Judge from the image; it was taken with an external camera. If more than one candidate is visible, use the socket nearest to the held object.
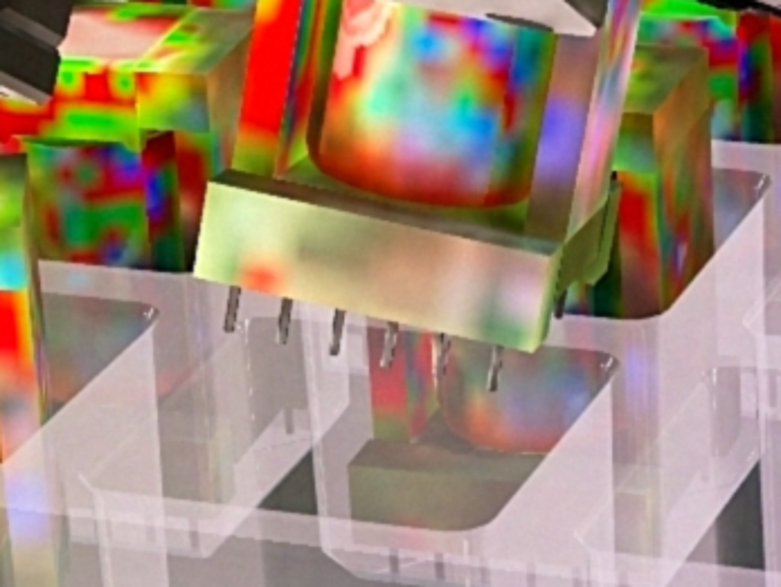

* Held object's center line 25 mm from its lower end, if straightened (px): x=381, y=75
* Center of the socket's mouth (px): x=355, y=418
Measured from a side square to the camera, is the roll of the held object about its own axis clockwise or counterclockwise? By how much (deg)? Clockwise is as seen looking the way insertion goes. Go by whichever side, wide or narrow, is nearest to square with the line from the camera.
Clockwise, 11°
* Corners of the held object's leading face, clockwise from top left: x=222, y=331, x=308, y=260, x=563, y=317, x=494, y=392
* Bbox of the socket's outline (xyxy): [67, 314, 628, 534]
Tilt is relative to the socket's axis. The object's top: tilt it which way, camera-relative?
Toward the camera.
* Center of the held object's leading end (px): x=397, y=323
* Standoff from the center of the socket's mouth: 7.7 mm
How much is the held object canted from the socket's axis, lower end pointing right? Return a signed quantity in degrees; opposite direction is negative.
-13
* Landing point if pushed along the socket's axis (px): x=402, y=397
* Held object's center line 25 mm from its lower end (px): x=441, y=67
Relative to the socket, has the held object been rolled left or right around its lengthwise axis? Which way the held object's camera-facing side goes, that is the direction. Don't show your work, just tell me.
Right
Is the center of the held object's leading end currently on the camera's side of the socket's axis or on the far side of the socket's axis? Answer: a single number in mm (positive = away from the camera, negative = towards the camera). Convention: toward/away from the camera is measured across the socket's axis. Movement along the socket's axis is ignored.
3.9
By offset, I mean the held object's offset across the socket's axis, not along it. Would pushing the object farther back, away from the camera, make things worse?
Yes
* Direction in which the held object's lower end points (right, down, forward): [-0.17, 0.95, 0.26]
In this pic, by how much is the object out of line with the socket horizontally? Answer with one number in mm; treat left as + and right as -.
-4.6 mm
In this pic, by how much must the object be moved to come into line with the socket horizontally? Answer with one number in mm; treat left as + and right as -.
+4.6 mm
